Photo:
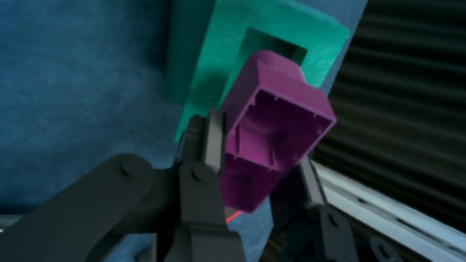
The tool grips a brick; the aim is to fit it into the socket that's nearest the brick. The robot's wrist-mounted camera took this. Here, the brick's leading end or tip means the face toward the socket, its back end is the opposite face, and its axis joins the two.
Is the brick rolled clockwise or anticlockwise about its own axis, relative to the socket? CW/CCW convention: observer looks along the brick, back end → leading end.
clockwise
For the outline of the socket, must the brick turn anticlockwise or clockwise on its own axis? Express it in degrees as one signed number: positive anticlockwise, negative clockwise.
6
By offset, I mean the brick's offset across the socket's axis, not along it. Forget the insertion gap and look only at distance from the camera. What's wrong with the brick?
Too close to the camera.
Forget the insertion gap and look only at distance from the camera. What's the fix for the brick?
Move it away from the camera.
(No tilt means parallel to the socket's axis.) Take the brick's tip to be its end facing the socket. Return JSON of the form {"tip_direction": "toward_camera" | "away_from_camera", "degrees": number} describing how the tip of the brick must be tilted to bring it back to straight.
{"tip_direction": "away_from_camera", "degrees": 7}
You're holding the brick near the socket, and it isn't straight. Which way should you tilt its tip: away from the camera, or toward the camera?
away
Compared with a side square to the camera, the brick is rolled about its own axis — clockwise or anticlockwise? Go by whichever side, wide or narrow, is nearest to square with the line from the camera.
clockwise
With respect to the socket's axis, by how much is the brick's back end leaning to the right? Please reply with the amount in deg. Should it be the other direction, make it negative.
-1
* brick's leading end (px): (251, 107)
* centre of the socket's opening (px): (254, 93)
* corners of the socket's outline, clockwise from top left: (247, 26), (308, 49), (260, 146), (208, 130)
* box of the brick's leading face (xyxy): [202, 42, 310, 155]
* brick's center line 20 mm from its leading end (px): (252, 133)
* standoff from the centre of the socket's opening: 2.0 cm
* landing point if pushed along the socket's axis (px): (250, 91)
